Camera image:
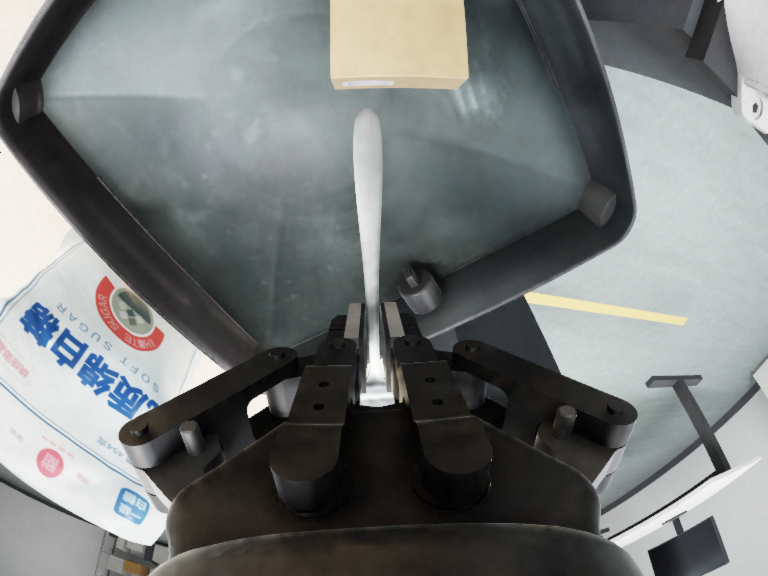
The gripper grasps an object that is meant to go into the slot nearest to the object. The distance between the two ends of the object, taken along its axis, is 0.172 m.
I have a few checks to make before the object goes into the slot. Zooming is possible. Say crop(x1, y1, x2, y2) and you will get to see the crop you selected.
crop(300, 70, 440, 210)
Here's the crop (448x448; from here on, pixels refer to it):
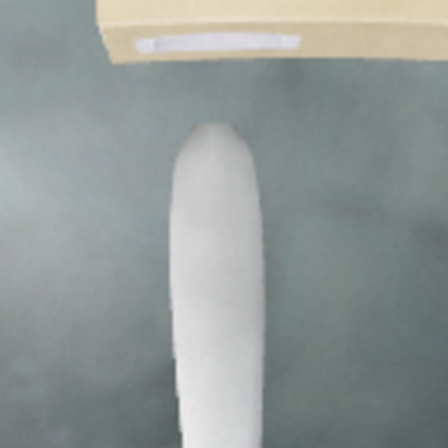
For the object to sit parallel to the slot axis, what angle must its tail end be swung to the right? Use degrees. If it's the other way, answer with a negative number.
0
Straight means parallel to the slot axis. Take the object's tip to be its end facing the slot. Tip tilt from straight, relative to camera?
5° toward the camera.
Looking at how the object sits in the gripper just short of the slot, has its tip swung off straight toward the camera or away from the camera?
Its tip has swung 5° toward the camera.
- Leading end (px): (213, 123)
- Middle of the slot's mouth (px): (217, 41)
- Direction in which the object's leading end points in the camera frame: [-0.02, -0.93, -0.37]
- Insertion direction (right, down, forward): [-0.02, -0.96, -0.29]
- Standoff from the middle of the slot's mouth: 9.1 mm
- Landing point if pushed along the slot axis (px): (211, 51)
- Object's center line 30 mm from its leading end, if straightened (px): (220, 374)
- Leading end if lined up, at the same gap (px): (219, 116)
